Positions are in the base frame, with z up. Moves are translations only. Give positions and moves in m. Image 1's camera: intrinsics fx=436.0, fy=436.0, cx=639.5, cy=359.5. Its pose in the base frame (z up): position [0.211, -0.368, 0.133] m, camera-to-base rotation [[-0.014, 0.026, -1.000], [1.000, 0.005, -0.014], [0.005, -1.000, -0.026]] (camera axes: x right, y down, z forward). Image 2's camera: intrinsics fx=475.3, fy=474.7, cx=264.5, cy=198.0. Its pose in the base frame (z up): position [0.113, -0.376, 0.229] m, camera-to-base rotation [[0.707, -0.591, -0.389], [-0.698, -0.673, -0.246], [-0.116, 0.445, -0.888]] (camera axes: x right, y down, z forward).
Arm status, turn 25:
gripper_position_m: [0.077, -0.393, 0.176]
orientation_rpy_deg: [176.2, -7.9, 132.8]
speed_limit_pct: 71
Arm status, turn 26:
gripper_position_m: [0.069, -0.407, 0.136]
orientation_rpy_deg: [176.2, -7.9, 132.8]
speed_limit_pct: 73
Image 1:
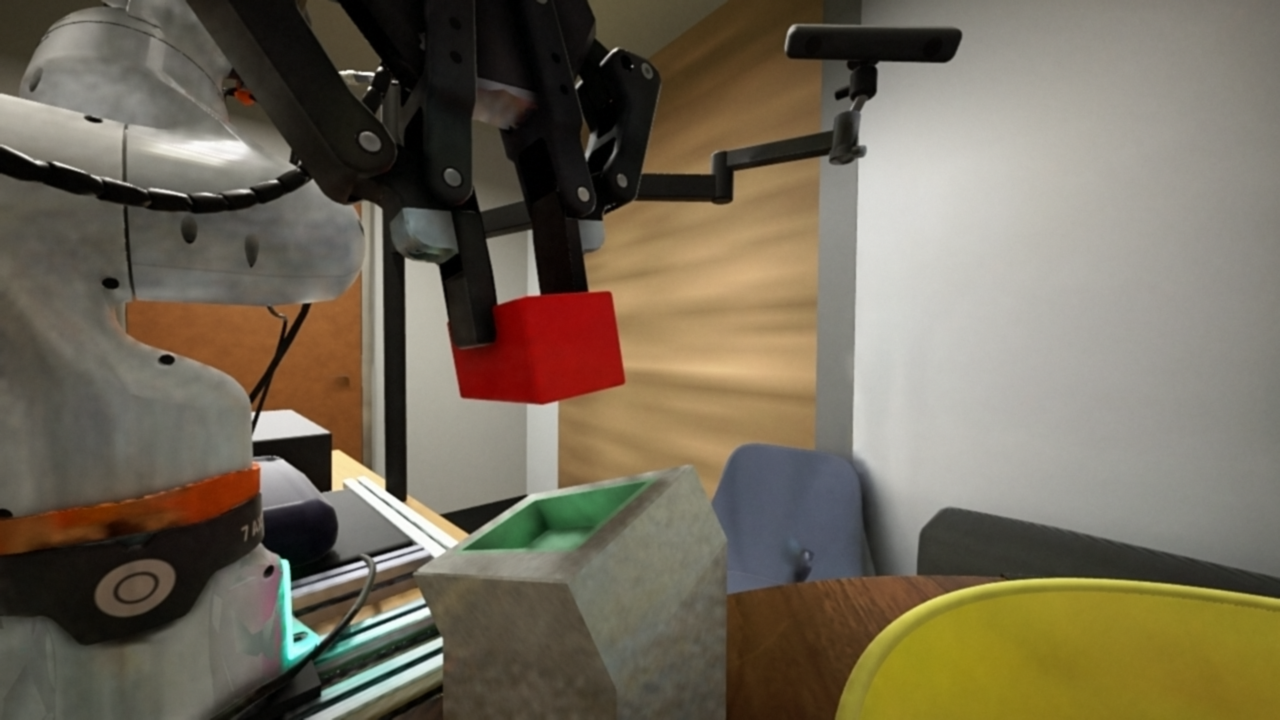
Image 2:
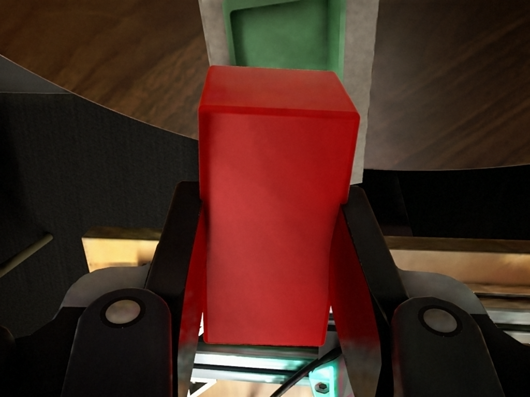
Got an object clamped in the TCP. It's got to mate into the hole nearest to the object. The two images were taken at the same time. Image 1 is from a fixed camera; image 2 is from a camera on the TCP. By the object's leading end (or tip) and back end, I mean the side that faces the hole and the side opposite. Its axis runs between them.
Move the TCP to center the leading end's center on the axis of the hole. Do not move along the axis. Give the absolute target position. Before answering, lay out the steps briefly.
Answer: Now at [0.069, -0.407, 0.136]
Move by [0.011, -0.009, -0.004]
x: 0.069 + 0.011 = 0.080
y: -0.407 - 0.009 = -0.416
z: 0.136 - 0.004 = 0.132
Answer: [0.080, -0.416, 0.132]
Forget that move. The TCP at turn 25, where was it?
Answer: [0.077, -0.393, 0.176]
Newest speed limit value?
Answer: 73%
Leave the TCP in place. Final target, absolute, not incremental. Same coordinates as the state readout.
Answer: [0.069, -0.407, 0.136]
